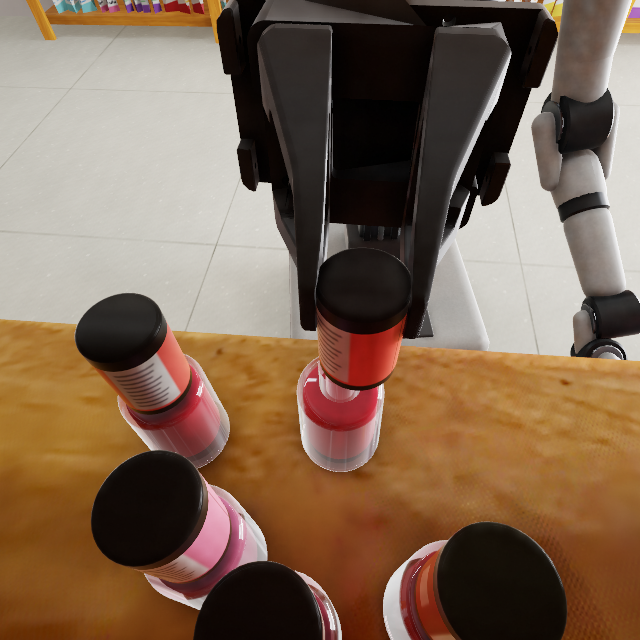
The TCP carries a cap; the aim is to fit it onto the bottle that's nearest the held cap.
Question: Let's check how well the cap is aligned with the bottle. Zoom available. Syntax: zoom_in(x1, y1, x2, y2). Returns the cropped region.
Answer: zoom_in(300, 250, 450, 400)
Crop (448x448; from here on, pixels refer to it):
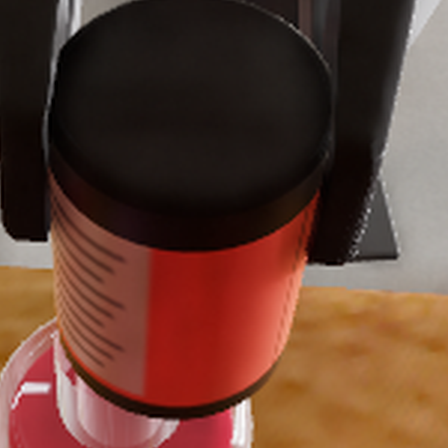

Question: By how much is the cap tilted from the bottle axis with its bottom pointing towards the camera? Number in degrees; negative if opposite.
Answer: 1

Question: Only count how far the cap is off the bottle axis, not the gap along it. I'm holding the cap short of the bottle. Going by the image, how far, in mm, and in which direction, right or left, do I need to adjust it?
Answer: 4.7 mm, left

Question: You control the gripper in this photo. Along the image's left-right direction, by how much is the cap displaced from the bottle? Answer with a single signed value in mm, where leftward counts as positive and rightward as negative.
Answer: -4.7 mm

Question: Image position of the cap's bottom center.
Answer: [172, 316]

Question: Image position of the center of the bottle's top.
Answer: [121, 342]

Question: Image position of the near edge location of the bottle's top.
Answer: [118, 403]

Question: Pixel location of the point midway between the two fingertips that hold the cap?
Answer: [181, 206]

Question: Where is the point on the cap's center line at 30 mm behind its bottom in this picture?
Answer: [189, 105]

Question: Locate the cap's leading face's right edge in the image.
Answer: [288, 322]

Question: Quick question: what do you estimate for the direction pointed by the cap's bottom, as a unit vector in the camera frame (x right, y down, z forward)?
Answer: [0.02, 0.60, 0.80]

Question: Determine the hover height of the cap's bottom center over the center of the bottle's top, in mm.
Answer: 5.1 mm

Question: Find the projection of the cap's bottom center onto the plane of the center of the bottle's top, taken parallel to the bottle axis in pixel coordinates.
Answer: [170, 344]

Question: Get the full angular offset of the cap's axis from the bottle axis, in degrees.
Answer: 1°
